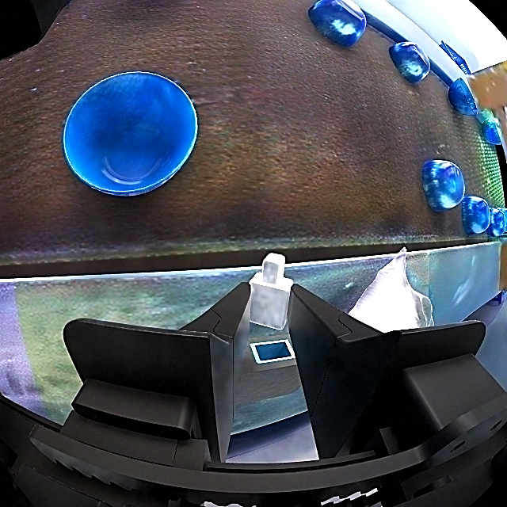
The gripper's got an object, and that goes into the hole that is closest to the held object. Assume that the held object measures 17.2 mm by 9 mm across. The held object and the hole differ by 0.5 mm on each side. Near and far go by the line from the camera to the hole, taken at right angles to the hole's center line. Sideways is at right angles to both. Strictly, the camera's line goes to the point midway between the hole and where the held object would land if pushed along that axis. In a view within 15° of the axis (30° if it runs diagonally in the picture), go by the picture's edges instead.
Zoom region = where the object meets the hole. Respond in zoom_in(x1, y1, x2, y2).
zoom_in(170, 230, 330, 390)
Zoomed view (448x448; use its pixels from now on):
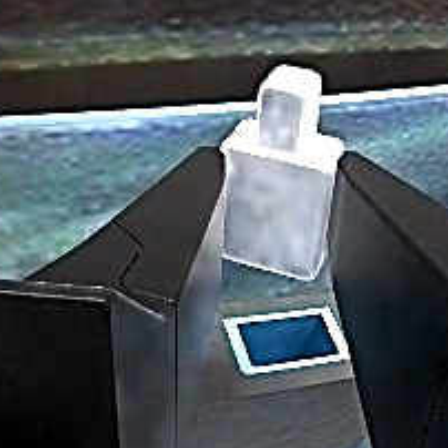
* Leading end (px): (272, 255)
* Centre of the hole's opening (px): (288, 339)
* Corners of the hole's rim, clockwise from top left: (235, 323), (321, 313), (340, 354), (252, 367)
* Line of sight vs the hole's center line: 40 degrees
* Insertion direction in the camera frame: [-0.25, 0.82, 0.52]
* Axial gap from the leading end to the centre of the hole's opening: 21.0 mm
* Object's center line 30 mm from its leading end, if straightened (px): (333, 114)
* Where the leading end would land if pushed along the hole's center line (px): (239, 327)
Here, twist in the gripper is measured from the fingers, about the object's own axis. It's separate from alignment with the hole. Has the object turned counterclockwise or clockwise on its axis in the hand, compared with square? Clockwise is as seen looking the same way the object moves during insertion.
Clockwise
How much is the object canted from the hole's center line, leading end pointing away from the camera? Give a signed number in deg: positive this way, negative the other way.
-4
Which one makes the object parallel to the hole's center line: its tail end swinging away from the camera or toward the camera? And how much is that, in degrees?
Toward, 4 degrees
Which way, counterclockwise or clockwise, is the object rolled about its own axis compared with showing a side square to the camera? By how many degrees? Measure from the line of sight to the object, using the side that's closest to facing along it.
Clockwise, 16 degrees
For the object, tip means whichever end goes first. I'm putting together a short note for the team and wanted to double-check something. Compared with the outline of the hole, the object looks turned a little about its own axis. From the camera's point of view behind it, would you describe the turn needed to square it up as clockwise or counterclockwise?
Counterclockwise
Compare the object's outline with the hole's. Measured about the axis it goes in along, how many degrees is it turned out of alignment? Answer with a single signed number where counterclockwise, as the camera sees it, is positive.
-41 degrees
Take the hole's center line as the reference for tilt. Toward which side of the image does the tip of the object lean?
Right
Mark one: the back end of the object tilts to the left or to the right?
left
